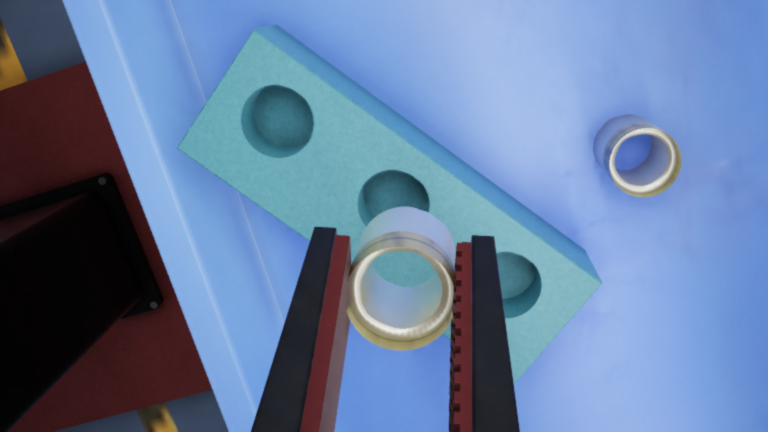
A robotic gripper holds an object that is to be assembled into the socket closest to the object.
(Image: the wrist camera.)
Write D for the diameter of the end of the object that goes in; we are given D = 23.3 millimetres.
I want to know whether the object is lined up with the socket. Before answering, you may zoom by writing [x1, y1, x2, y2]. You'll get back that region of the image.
[270, 60, 560, 350]
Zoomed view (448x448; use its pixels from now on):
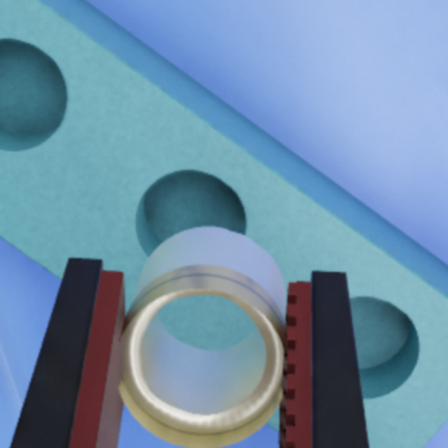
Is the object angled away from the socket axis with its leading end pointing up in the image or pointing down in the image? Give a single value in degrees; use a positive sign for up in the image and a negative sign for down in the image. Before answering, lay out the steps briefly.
Leading end at [211, 297]
30 mm back along its center line: [200, 370]
If it were straight, that would be at [200, 367]
The difference has a component of 2.6 px down in the image
At about 7.01 px/mm, that's 2.6 / 7.01 = 0.4 mm
Its tail end leans asin(0.4 / 30) = 1° that way, so its leading end points up in the image
So: 1
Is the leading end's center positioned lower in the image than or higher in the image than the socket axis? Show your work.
Leading end at [211, 297], socket at [190, 224]
Gap along the axis ≈ 70.8 mm
Pushed straight in, it lands at [227, 192]
Its miss has a component of 32.7 px up in the image
Scale that way ≈ 4.55 px/mm
Offset = 32.7 / 4.55 = 7.2 mm
So: Higher
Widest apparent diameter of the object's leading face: 149 px
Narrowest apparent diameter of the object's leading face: 139 px
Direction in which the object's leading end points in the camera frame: [0.07, -0.28, 0.96]
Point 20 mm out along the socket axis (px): [184, 250]
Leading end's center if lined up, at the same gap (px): [161, 338]
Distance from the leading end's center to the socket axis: 10.6 mm
